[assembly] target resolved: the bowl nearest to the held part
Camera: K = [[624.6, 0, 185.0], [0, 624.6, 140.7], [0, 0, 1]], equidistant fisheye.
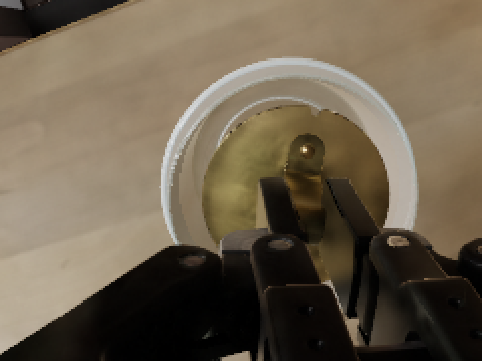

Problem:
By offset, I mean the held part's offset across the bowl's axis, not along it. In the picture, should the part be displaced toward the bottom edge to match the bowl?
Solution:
Yes
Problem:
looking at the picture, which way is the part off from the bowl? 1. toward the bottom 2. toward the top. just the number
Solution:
2
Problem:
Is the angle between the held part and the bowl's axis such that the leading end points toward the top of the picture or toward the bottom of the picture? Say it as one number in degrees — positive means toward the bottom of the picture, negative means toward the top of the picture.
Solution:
-1.4
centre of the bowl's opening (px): (295, 202)
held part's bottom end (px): (296, 198)
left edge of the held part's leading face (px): (201, 196)
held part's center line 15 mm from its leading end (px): (299, 212)
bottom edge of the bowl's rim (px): (289, 316)
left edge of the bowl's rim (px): (170, 200)
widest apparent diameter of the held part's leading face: 187 px
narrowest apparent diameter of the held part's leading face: 179 px
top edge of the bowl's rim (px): (298, 76)
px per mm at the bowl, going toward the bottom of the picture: 2.9
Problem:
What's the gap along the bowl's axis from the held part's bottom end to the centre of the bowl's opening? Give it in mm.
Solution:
Can't tell exactly at this size: about 7 to 29 mm. A closer look would settle it.
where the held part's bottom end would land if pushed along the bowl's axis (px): (293, 189)
